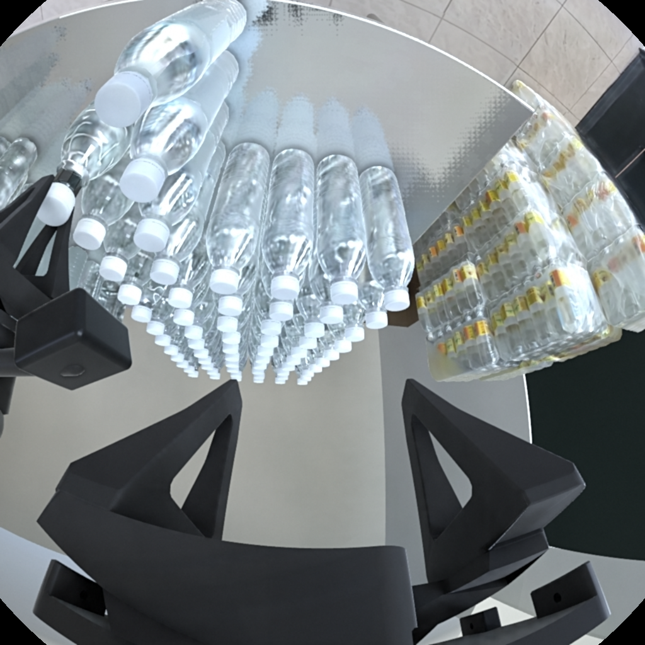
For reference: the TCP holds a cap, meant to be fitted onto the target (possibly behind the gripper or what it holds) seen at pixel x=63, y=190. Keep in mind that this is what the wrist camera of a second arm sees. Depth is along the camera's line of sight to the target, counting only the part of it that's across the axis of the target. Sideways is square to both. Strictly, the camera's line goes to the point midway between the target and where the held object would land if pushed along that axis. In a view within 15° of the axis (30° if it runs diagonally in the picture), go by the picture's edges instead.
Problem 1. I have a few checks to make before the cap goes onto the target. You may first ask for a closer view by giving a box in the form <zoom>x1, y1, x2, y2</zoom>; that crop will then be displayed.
<zoom>0, 140, 100, 240</zoom>
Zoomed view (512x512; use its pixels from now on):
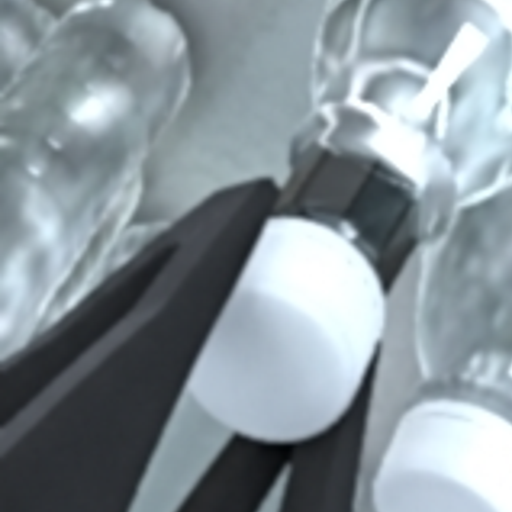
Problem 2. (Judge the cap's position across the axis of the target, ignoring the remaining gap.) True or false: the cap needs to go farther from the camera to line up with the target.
False
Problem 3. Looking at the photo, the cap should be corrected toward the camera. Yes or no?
Yes
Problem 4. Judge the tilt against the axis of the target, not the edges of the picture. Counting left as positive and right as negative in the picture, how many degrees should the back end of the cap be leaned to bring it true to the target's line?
2.0°
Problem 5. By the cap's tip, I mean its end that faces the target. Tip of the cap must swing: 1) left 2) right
2
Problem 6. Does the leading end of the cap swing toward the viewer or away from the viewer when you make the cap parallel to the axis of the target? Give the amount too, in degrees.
12.1° toward
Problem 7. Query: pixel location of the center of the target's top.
x=323, y=258
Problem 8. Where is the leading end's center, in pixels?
x=297, y=298
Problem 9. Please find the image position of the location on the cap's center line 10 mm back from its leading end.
x=272, y=347
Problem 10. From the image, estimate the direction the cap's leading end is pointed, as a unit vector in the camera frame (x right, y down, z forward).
[-0.21, -0.89, 0.41]
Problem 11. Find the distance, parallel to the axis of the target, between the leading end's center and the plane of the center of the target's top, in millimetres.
7 mm
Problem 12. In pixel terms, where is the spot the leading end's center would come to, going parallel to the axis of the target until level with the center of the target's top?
x=318, y=262
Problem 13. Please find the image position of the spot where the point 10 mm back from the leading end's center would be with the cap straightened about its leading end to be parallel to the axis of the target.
x=265, y=354
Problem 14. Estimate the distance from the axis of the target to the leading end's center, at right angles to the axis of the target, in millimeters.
2
